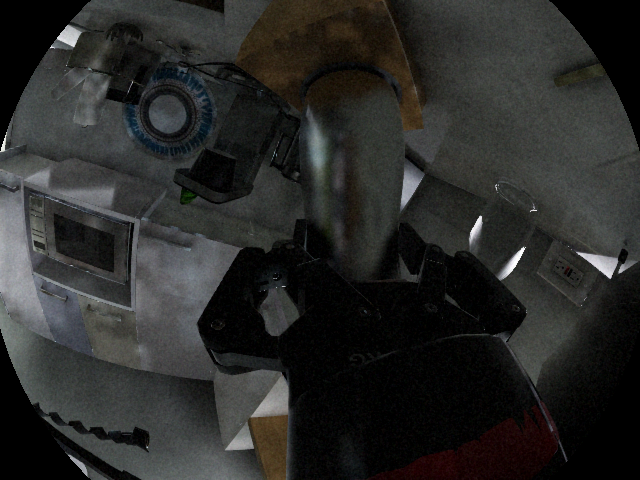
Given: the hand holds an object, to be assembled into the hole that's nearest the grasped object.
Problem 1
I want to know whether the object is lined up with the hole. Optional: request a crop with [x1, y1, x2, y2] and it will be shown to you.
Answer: [200, 30, 520, 350]
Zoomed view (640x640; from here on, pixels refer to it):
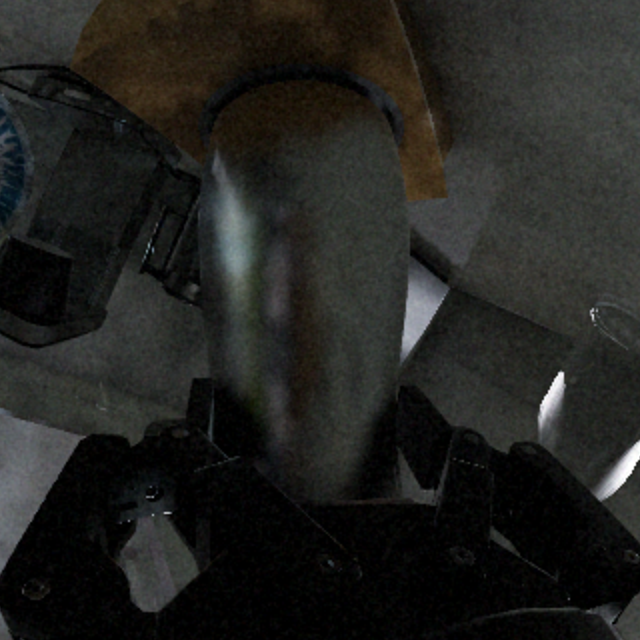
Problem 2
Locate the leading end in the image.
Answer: (302, 134)
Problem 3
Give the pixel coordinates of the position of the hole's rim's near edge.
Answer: (299, 70)
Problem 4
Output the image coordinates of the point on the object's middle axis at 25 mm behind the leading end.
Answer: (303, 179)
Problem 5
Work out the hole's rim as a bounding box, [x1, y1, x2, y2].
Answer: [207, 71, 394, 179]
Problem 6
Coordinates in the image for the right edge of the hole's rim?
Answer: (393, 137)
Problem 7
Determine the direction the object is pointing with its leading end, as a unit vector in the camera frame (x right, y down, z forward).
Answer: [0.03, -1.00, 0.02]
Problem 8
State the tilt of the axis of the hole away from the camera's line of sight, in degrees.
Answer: 53
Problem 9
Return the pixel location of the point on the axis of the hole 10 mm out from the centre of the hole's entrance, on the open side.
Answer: (301, 149)
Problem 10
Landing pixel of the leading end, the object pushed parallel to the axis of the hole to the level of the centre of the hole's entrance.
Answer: (301, 125)
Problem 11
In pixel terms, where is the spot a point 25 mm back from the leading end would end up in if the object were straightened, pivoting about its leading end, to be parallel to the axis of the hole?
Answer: (303, 179)
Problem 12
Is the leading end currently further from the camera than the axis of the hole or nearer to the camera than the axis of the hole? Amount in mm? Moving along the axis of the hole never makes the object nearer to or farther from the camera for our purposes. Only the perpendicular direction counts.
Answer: 6.5 mm nearer
